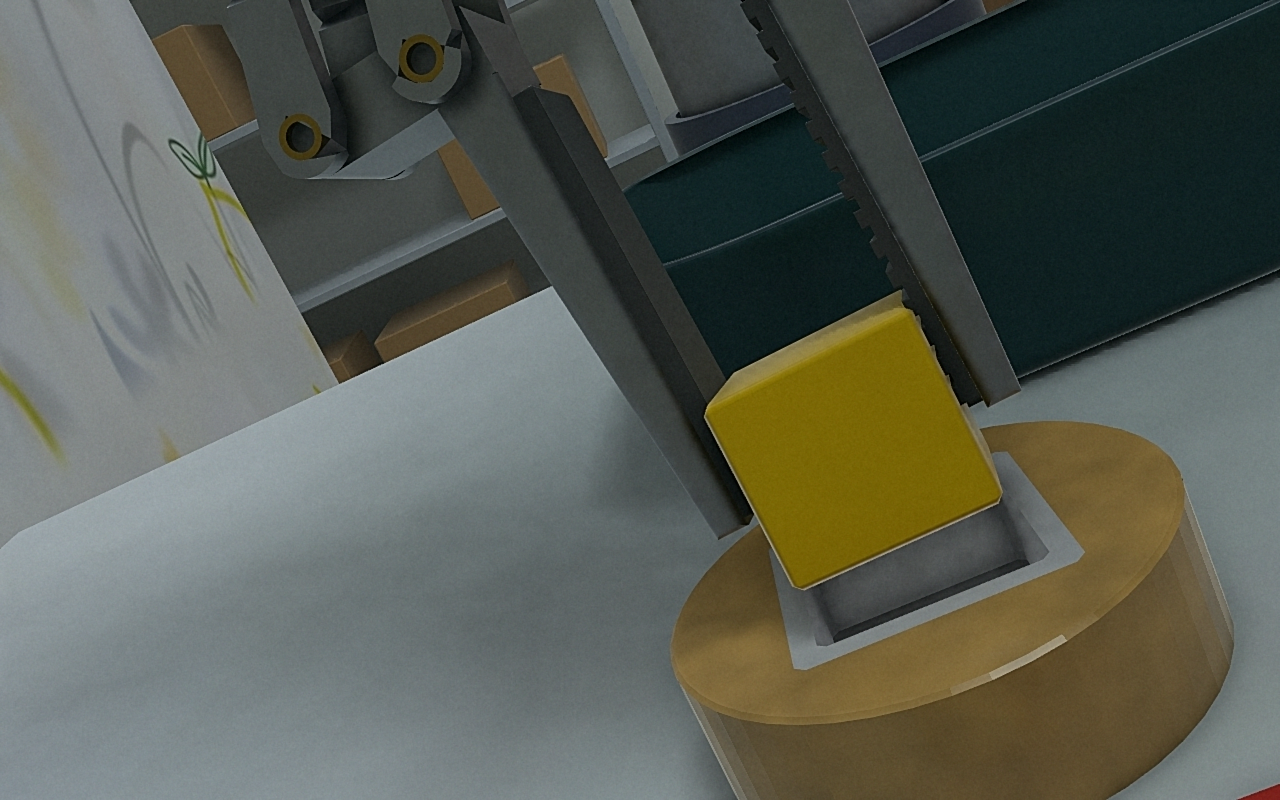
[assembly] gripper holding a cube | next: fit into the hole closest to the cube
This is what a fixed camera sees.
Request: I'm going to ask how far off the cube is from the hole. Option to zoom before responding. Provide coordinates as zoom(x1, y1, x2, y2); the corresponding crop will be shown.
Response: zoom(680, 270, 1200, 790)
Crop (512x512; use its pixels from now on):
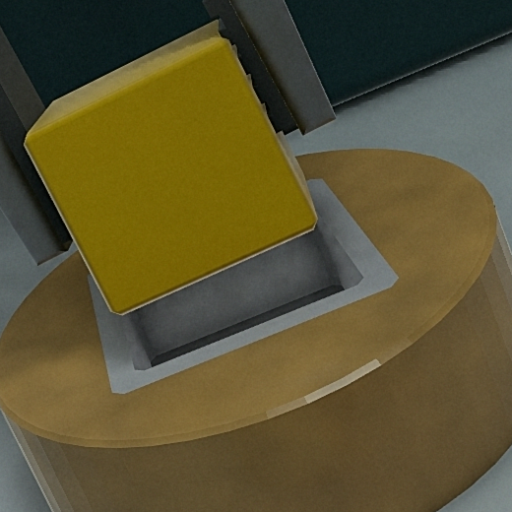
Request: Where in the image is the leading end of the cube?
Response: (215, 245)
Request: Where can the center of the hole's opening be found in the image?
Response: (225, 276)
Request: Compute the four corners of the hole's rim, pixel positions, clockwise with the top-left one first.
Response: (109, 273), (303, 192), (366, 281), (135, 374)
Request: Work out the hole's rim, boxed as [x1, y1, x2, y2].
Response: [109, 192, 366, 374]
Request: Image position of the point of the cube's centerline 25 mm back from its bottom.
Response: (133, 85)
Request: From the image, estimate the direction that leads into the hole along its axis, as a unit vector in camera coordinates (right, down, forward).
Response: [0.42, 0.87, 0.27]
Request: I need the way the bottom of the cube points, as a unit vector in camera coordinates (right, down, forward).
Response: [0.46, 0.88, 0.06]
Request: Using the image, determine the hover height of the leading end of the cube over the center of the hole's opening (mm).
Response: 6 mm
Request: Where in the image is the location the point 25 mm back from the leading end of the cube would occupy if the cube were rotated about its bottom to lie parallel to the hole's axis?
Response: (147, 86)
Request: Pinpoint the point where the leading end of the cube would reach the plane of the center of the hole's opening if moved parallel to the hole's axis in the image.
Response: (231, 281)
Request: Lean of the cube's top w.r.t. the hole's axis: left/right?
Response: left
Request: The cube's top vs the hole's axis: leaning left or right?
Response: left
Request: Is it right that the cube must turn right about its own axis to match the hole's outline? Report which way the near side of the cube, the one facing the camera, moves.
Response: yes
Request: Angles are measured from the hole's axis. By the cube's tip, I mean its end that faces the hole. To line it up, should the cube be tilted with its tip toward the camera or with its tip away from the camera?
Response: Tilt it 11° with its tip away from the camera.
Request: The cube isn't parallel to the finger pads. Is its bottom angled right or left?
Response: left
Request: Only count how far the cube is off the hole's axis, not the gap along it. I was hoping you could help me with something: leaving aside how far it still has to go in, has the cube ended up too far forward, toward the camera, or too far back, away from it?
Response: forward
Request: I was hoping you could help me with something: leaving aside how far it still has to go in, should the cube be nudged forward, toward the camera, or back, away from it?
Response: back
